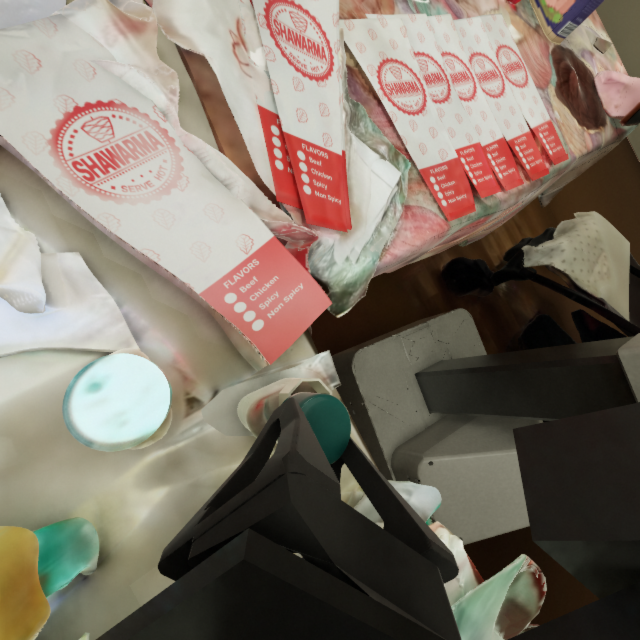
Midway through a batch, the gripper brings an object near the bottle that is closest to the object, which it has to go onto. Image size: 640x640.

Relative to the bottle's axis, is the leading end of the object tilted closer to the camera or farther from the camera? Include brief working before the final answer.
If it were straight, the object would be seen about 22° from end-on
It's seen about 30° from end-on
Its back end leans 30 - 22 = 8° farther from the camera, so its leading end points closer to the camera
Answer: closer

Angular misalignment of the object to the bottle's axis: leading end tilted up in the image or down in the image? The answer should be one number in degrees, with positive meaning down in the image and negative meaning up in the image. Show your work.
Leading end at [303, 424]
20 mm back along its center line: [322, 429]
If it were straight, that would be at [317, 427]
The difference has a component of 1.6 px down in the image
At about 2.09 px/mm, that's 1.6 / 2.09 = 0.8 mm
Its back end leans asin(0.8 / 20) = 2° that way, so its leading end points up in the image
Answer: -2

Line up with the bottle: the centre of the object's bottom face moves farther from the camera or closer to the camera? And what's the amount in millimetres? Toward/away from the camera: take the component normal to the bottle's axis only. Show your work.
Leading end at [303, 424], bottle at [311, 402]
Gap along the axis ≈ 4.9 mm
Pushed straight on, it lands at [299, 423]
Its miss has a component of 8.3 px closer to the camera
Scale that way ≈ 1.6 px/mm
Offset = 8.3 / 1.6 = 5.2 mm
Answer: farther, 5.2 mm

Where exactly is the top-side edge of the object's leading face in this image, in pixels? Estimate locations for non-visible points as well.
[308, 392]

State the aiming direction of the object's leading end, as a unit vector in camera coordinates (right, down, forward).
[-0.52, 0.14, 0.84]

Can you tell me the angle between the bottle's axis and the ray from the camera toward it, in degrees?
23 degrees
